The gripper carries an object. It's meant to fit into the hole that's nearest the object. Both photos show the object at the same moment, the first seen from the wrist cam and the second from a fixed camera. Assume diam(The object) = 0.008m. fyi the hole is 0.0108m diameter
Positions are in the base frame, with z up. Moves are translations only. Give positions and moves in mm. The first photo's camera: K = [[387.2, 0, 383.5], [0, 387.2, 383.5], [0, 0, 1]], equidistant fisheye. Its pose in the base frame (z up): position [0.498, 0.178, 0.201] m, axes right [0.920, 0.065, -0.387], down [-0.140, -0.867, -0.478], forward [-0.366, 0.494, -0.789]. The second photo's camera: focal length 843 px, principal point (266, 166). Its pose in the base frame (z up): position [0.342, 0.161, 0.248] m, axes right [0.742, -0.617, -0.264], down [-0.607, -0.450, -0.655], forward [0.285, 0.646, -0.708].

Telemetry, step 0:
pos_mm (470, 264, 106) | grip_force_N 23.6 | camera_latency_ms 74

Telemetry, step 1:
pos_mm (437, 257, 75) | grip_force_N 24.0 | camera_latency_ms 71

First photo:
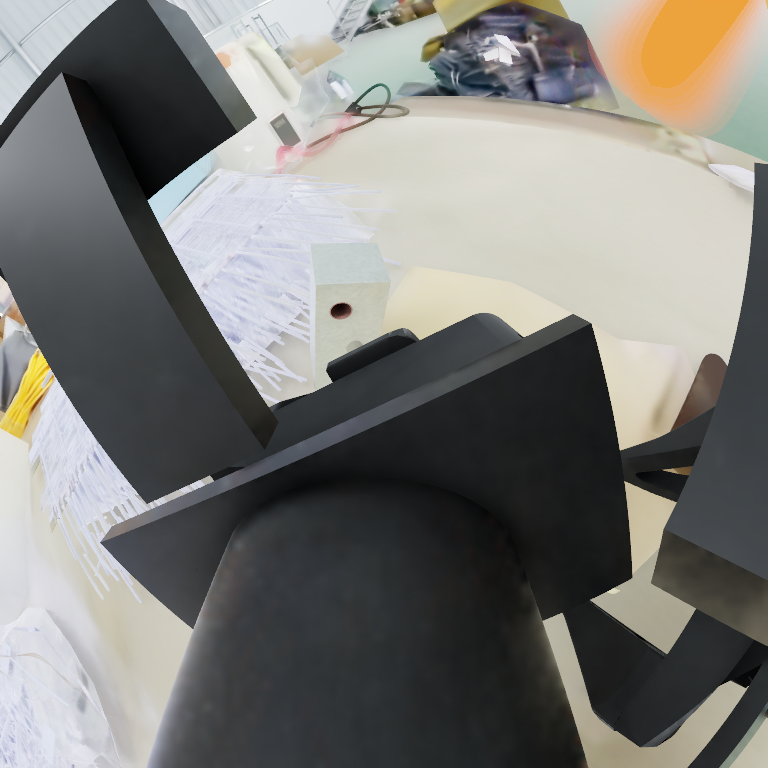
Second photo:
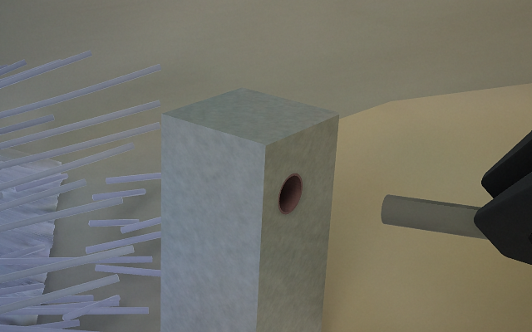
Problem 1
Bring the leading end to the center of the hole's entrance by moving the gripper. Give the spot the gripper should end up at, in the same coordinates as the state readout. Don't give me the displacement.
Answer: (425, 284, 73)

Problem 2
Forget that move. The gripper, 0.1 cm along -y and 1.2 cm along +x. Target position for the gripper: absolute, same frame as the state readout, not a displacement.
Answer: (449, 256, 75)
